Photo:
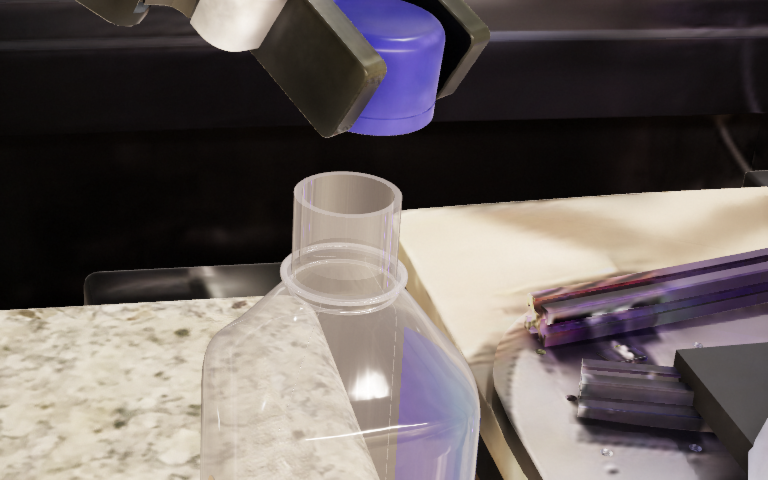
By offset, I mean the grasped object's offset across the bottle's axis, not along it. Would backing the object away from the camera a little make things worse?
Yes

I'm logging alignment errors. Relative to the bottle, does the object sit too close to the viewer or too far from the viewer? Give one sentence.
It sits too far from the viewer.

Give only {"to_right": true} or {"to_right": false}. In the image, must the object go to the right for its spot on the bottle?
{"to_right": false}

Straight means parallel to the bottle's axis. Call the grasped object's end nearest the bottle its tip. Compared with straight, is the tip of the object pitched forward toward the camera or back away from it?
The tip is pitched back away from the camera.

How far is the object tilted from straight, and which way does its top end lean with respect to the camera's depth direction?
3 degrees, top end toward the camera

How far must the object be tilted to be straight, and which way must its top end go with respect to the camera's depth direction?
3 degrees, top end away from the camera

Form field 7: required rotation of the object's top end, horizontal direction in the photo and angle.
Left, 3°
